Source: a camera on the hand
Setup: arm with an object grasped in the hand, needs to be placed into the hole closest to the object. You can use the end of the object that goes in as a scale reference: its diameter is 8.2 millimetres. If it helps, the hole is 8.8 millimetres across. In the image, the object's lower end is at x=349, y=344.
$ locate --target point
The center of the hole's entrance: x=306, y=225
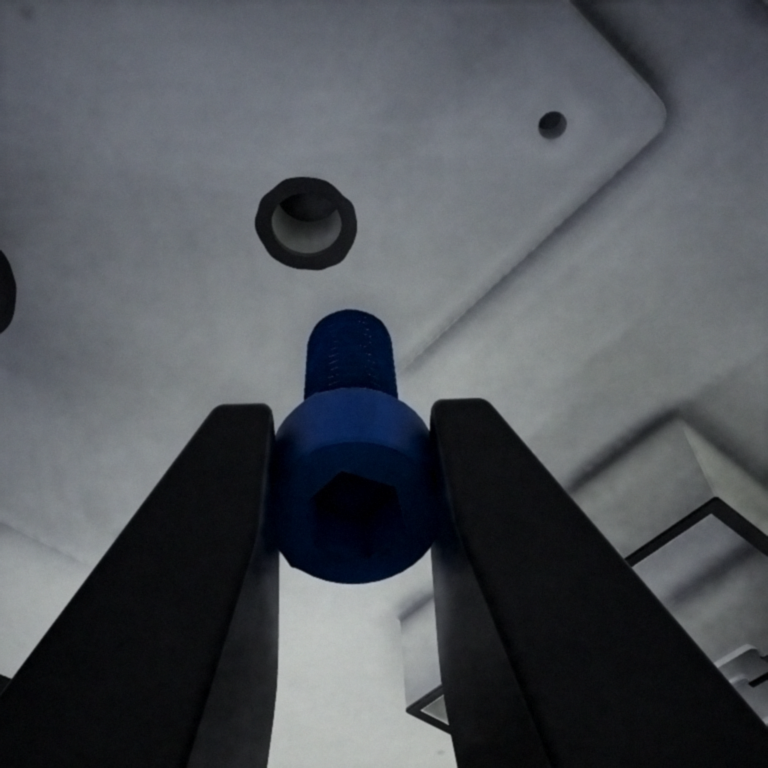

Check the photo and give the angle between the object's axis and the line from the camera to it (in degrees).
26°
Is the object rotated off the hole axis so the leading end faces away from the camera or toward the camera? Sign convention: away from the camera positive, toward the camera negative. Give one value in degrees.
8
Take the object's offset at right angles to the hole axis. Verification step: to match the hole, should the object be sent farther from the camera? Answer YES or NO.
YES
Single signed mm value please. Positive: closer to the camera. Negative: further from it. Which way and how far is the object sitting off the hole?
2.1
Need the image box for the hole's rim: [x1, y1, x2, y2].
[271, 193, 341, 256]
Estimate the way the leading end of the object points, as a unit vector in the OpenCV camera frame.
[-0.05, -0.48, 0.88]
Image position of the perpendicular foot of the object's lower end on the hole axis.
x=298, y=360
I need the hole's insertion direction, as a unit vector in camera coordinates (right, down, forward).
[-0.04, -0.60, 0.80]
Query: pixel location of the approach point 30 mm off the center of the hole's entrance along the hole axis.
x=297, y=363
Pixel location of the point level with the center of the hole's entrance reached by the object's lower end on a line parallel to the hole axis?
x=347, y=212
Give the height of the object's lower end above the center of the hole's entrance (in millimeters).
29.5 mm
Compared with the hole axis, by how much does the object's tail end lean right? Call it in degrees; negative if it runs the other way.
0
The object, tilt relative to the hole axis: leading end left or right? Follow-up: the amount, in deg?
0°
